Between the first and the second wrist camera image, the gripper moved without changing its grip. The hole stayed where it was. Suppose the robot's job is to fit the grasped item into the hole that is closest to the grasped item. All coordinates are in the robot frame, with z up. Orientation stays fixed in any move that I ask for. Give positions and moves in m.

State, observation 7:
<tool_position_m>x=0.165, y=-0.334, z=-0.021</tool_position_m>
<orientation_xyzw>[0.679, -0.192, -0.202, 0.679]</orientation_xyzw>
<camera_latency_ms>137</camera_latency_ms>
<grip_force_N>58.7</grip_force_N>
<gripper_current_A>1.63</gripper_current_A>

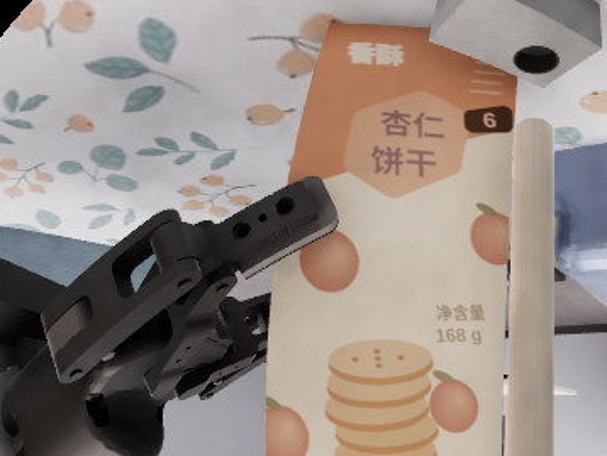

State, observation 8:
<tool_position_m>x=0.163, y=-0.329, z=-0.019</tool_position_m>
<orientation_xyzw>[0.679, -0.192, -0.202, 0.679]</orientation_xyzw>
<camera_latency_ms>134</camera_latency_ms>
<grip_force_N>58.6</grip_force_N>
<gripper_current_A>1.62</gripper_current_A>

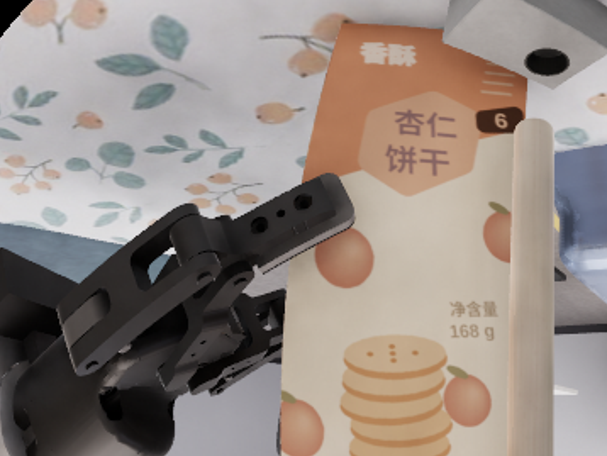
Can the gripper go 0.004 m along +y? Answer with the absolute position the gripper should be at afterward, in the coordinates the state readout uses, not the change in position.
x=0.163, y=-0.325, z=-0.019
